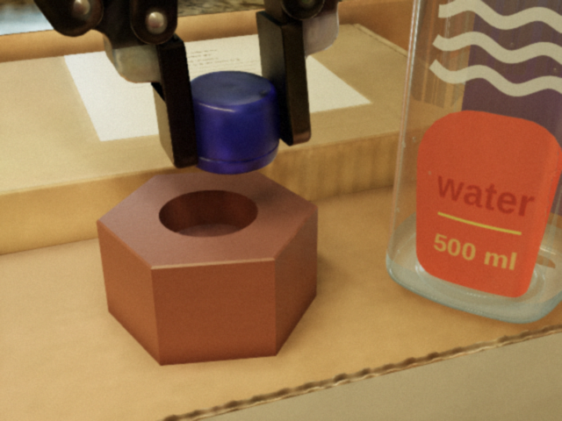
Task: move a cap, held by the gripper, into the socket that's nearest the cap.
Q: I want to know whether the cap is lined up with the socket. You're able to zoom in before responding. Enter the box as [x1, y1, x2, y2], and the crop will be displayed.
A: [60, 10, 350, 300]
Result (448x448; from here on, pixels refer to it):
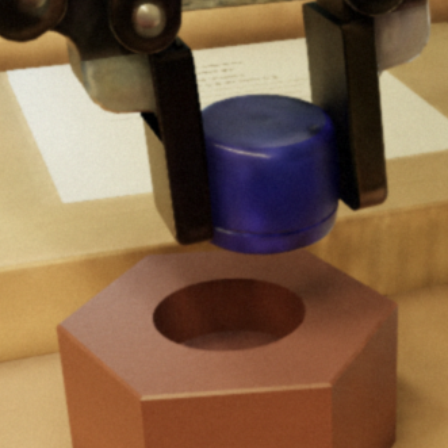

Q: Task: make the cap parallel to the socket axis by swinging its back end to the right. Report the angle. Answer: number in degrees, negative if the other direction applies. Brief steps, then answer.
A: Lower end at (263, 219)
20 mm back along its center line: (261, 127)
If it were straight, that would be at (259, 124)
The difference has a component of 1.7 px to the right
At about 5.2 px/mm, that's 1.7 / 5.2 = 0.3 mm
Its back end leans asin(0.3 / 20) = 1° that way, so its lower end points to the left
Answer: -1

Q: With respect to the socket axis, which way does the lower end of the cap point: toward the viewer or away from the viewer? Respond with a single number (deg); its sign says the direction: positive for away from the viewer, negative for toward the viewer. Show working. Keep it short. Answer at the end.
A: Lower end at (263, 219)
20 mm back along its center line: (261, 127)
If it were straight, that would be at (259, 124)
The difference has a component of 3.1 px toward the viewer
At about 1.77 px/mm, that's 3.1 / 1.77 = 1.8 mm
Its back end leans asin(1.8 / 20) = 5° that way, so its lower end points away from the viewer
Answer: +5
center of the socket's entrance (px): (229, 312)
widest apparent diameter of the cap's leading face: 147 px
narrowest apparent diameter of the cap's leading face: 71 px
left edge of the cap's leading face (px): (189, 221)
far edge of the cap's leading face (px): (261, 185)
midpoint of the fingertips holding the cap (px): (270, 212)
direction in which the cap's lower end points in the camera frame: [-0.02, 0.84, 0.55]
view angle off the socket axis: 62 degrees
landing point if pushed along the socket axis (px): (267, 310)
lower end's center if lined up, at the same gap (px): (224, 220)
